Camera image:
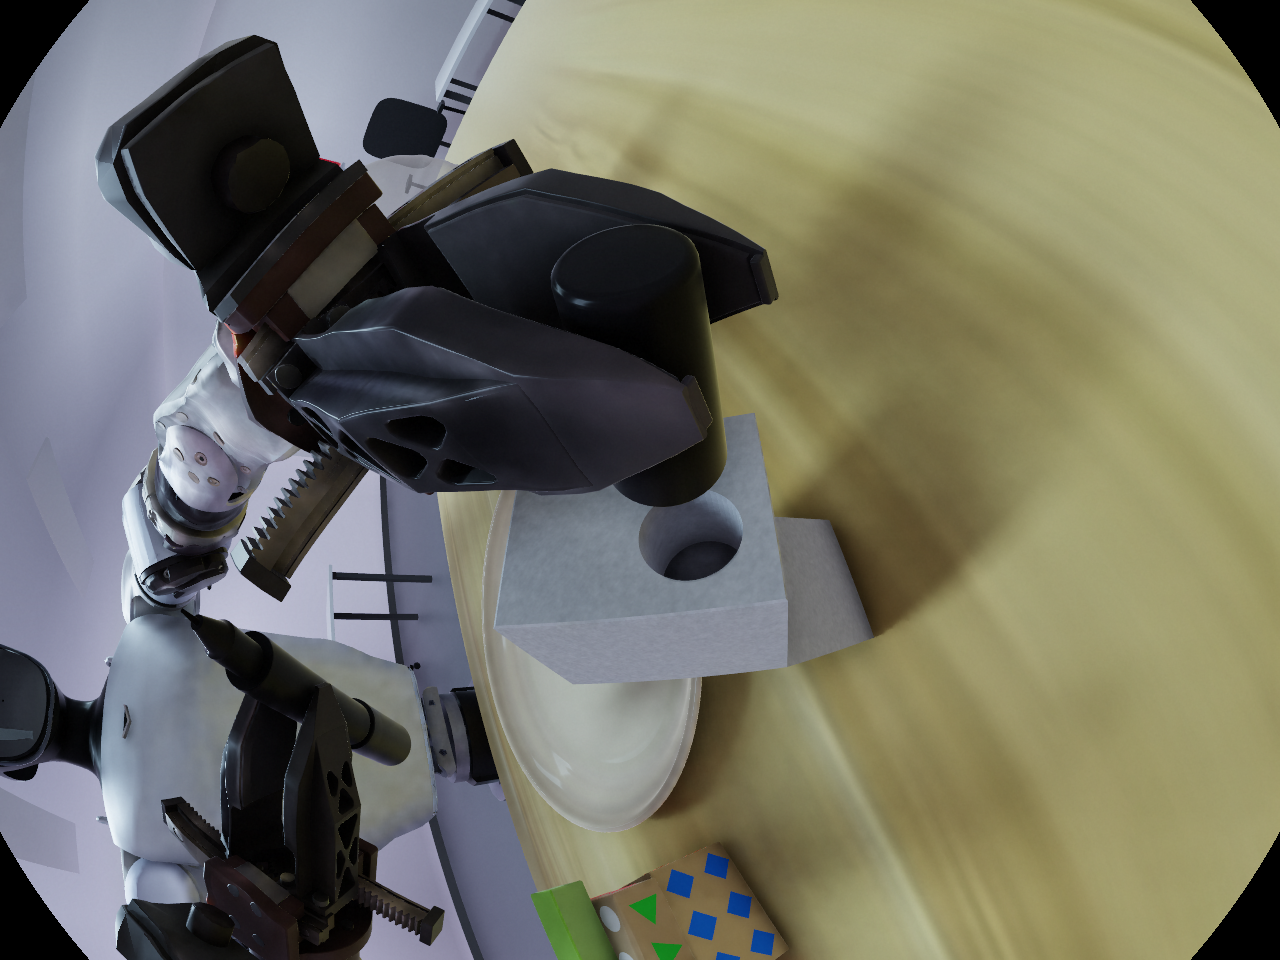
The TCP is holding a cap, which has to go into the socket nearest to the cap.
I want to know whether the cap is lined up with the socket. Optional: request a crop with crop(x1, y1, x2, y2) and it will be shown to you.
crop(340, 120, 880, 660)
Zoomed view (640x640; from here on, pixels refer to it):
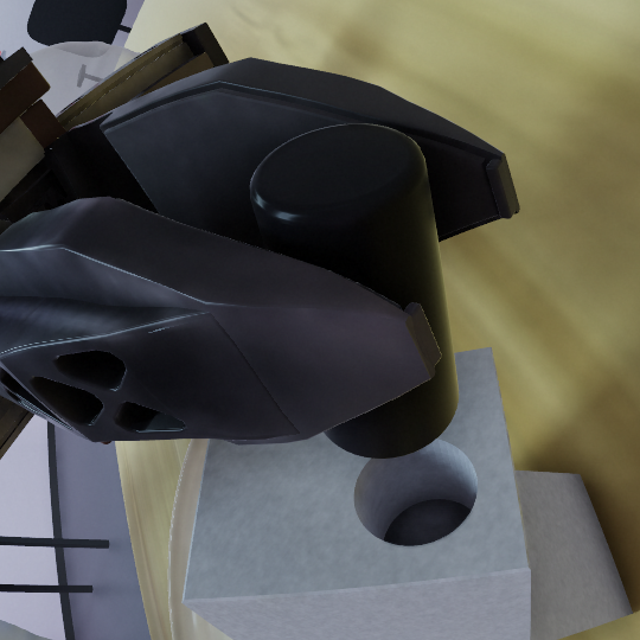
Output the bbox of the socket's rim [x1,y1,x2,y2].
[353, 437, 477, 546]
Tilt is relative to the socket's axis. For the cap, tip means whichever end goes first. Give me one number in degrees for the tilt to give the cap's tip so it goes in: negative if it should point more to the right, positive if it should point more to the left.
-4°
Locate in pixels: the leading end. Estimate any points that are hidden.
[386, 397]
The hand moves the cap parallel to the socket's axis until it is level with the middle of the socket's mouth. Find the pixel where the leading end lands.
[417, 487]
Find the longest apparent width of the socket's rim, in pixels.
126 px
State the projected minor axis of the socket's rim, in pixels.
106 px
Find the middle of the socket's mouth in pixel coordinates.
[414, 488]
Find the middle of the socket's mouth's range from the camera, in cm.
8.3 cm
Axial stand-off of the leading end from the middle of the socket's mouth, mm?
19.8 mm
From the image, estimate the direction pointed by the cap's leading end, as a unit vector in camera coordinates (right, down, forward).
[0.17, 0.55, 0.82]
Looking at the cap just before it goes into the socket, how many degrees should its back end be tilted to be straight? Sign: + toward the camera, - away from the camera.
-5°
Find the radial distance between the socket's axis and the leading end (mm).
0.4 mm
